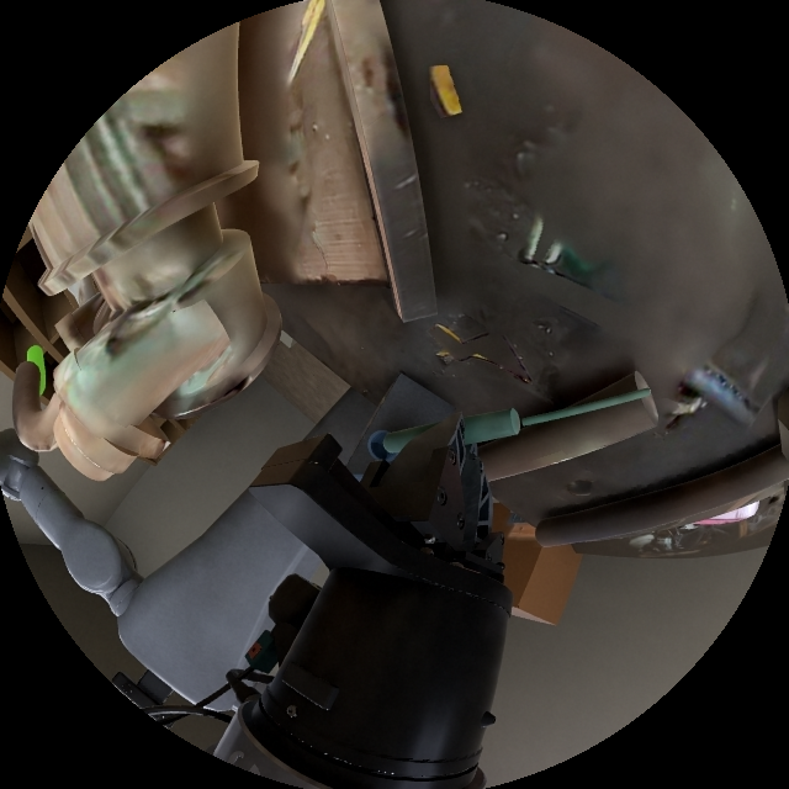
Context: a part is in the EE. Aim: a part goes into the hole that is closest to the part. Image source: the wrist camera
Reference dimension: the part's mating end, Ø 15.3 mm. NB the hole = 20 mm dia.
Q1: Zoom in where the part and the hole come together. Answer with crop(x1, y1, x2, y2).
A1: crop(320, 380, 450, 510)
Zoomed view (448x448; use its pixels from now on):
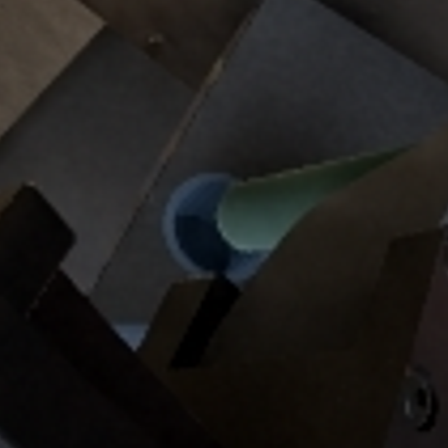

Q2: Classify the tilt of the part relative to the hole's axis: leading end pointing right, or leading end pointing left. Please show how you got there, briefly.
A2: Leading end at (230, 218)
20 mm back along its center line: (308, 206)
If it were straight, that would be at (263, 190)
The difference has a component of 49.8 px right
At about 5.03 px/mm, that's 49.8 / 5.03 = 9.9 mm
Its rear end leans asin(9.9 / 20) = 30° that way, so its leading end points left
Final answer: Left

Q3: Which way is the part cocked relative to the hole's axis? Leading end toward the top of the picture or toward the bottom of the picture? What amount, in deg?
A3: Up, 4 degrees

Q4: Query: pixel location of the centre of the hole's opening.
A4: (220, 227)

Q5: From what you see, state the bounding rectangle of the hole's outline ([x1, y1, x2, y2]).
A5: [173, 181, 266, 273]

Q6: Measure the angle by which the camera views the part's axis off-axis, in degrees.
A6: 48 degrees

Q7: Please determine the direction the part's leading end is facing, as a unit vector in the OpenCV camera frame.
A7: [-0.75, 0.23, 0.62]

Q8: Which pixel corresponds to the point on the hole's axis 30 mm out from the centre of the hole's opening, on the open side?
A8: (269, 184)

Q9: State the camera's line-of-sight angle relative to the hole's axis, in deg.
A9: 23 degrees

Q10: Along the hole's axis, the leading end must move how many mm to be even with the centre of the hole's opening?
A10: 5.2 mm

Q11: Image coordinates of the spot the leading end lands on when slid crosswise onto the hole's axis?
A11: (227, 220)

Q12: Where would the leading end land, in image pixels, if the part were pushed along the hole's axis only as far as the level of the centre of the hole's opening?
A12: (222, 225)
